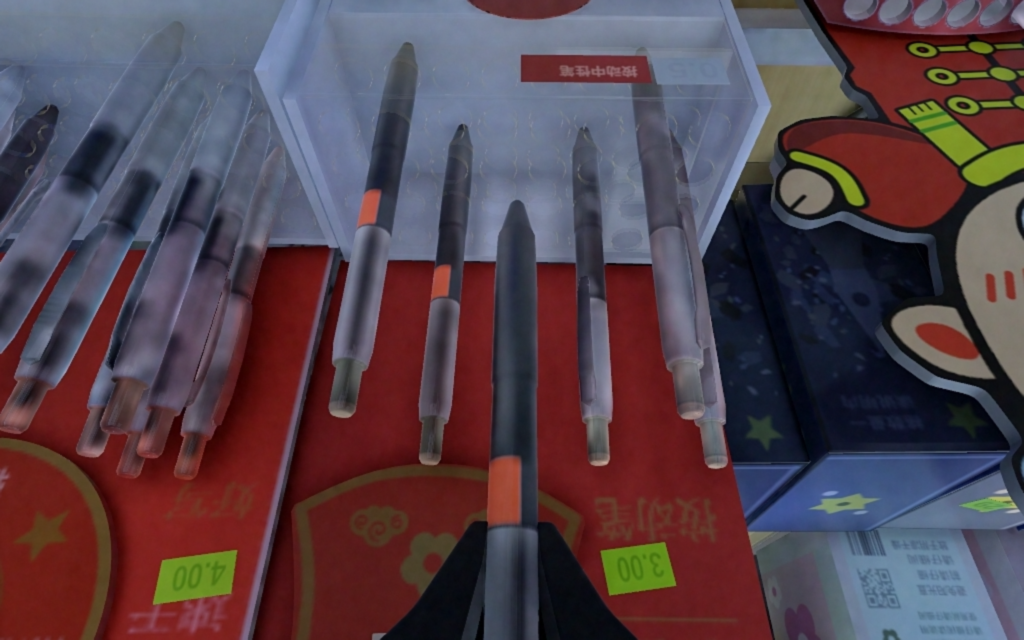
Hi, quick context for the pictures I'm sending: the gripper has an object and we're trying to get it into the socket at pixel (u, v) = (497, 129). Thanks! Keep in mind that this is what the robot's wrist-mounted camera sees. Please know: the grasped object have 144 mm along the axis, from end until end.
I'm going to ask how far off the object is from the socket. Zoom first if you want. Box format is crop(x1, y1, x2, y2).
crop(380, 90, 660, 370)
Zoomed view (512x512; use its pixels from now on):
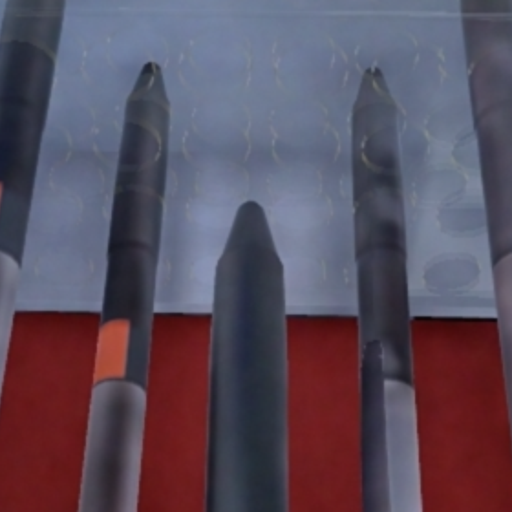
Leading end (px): [250, 206]
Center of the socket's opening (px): [214, 72]
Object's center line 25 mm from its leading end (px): [248, 331]
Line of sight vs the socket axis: 37°
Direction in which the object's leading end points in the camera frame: [0.02, -0.83, 0.56]
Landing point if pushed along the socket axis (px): [252, 58]
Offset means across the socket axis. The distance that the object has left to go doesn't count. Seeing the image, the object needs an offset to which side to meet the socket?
The left
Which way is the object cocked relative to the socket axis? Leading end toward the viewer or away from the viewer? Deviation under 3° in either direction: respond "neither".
neither
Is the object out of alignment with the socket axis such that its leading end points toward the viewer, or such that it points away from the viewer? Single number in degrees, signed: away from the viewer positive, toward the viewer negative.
0
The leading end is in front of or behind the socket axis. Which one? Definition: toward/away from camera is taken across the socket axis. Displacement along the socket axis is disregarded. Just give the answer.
In front
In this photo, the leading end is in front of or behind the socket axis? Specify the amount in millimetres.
3.2 mm in front
